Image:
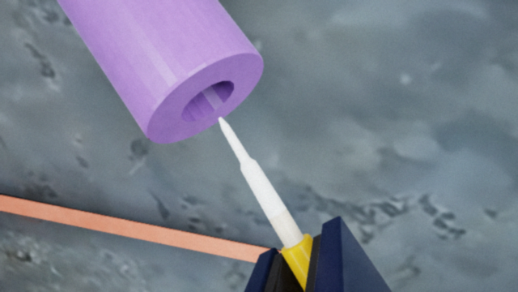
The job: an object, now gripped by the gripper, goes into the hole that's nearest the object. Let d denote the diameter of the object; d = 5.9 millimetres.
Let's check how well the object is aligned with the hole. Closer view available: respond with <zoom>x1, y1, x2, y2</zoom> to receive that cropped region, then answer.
<zoom>140, 60, 370, 290</zoom>
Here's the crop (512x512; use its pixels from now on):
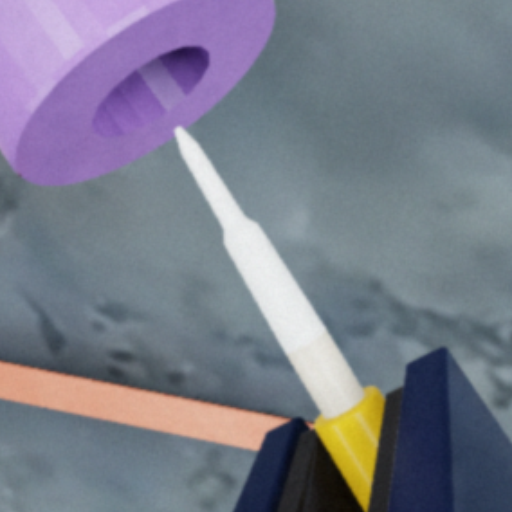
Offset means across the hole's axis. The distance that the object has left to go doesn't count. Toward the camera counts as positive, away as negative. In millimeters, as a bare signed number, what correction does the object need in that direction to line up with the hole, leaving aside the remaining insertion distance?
-3.1
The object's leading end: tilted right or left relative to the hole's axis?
Right
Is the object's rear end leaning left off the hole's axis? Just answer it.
Yes
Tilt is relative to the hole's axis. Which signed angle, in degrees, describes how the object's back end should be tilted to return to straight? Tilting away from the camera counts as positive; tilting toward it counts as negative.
-11°
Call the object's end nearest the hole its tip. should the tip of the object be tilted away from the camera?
yes
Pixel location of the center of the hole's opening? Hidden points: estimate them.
[152, 93]
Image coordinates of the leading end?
[177, 128]
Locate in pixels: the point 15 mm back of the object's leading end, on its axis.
[273, 287]
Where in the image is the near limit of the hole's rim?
[135, 69]
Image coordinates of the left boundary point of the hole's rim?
[94, 133]
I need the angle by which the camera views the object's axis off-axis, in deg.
82
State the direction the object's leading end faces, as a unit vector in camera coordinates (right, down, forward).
[-0.52, -0.86, 0.03]
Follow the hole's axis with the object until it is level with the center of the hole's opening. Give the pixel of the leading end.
[143, 81]
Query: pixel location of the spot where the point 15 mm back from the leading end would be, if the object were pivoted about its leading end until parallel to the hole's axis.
[285, 278]
